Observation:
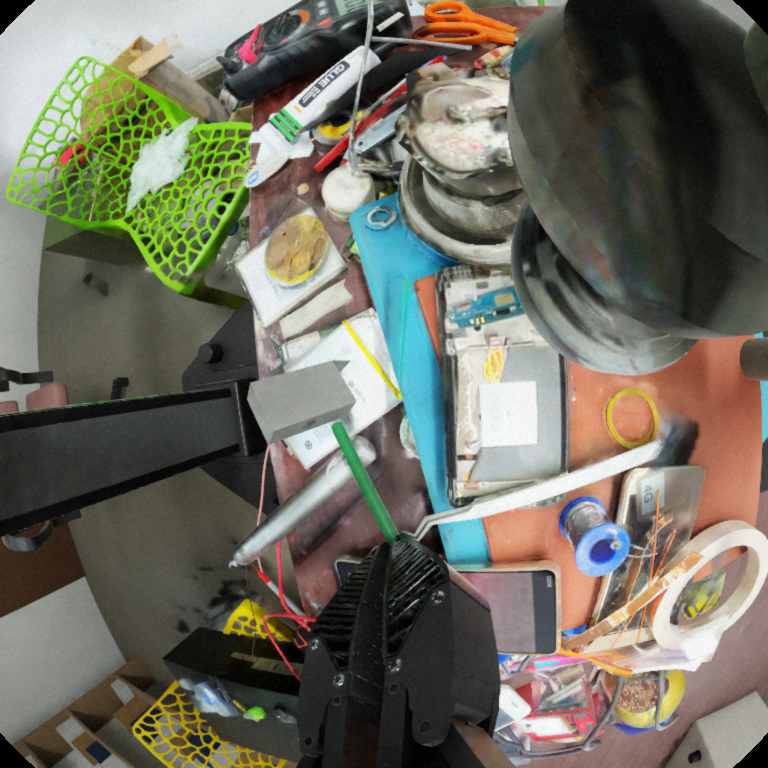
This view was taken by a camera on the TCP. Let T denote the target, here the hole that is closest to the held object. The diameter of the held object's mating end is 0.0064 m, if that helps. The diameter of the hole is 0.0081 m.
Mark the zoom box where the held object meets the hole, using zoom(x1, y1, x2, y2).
zoom(290, 390, 390, 490)
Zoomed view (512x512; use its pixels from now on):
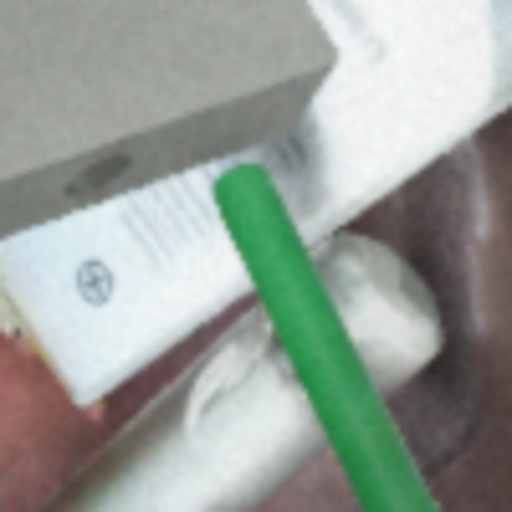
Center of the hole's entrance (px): [98, 175]
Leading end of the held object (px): [237, 178]
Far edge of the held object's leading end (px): [242, 190]
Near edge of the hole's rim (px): [90, 165]
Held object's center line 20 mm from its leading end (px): [318, 344]
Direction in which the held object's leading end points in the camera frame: [-0.45, -0.76, 0.47]
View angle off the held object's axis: 64°
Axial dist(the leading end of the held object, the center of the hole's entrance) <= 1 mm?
No
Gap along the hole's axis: 9.4 mm
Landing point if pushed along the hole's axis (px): [193, 102]
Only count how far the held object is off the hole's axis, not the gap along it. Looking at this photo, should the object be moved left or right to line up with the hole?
It should be moved left.
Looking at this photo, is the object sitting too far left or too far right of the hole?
It's sitting too far right.
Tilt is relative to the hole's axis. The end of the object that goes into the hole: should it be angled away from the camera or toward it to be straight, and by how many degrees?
Toward the camera, 10°
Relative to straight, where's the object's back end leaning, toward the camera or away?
It's leaning toward the camera.
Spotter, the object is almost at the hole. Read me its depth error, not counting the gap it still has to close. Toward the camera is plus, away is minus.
+5.8 mm
